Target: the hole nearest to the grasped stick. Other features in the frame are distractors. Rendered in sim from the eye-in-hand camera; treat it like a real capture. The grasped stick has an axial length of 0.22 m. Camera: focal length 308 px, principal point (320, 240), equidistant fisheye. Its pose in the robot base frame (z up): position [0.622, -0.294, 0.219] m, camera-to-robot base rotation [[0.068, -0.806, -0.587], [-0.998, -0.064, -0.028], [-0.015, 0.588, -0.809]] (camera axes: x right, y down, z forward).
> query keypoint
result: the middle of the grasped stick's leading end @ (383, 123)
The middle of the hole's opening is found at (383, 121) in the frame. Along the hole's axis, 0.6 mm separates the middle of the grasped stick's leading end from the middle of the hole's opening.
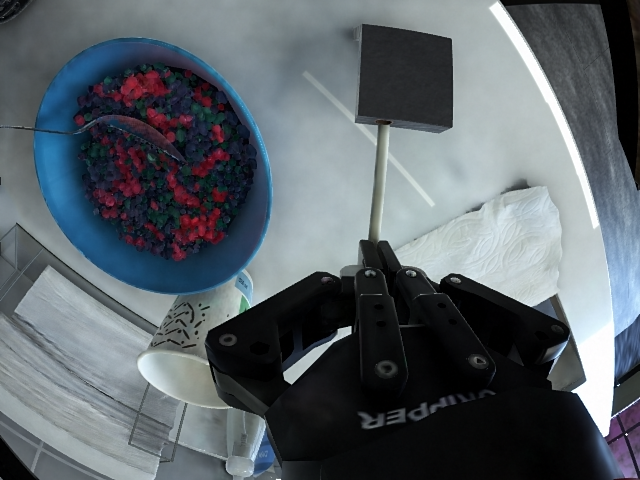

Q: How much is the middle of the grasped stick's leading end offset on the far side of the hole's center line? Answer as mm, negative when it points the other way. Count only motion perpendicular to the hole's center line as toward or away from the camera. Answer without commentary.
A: +1.8

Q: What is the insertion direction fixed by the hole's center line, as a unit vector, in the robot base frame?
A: [0.90, 0.00, -0.44]

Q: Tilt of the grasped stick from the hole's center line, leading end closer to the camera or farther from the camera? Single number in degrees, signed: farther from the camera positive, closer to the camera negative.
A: -13.7

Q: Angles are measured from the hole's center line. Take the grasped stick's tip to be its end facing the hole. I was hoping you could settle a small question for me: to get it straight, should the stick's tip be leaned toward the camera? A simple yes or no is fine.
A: No

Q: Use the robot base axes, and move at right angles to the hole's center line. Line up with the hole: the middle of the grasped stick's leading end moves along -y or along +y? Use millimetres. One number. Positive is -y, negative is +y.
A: -0.5

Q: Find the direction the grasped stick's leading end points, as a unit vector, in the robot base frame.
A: [0.98, 0.03, -0.22]

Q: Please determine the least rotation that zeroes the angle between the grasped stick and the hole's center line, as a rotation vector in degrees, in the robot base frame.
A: [-1, 14, -2]

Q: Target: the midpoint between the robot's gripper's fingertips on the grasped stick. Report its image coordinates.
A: (370, 255)

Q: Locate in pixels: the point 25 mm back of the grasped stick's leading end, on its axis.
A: (380, 173)

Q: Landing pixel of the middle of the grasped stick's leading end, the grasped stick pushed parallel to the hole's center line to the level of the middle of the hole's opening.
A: (384, 122)
